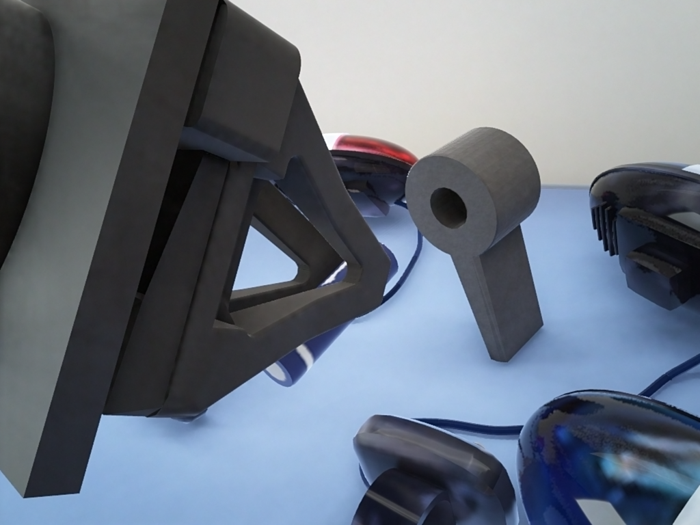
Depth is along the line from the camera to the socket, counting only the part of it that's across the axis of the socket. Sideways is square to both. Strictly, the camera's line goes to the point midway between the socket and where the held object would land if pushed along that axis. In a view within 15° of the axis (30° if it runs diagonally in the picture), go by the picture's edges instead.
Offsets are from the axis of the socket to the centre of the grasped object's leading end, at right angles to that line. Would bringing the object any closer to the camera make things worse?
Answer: No
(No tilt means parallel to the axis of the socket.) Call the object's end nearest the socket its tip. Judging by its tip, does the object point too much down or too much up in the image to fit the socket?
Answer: up
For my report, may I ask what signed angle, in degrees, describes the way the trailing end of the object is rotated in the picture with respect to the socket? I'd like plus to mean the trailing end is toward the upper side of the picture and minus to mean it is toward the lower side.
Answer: -9°
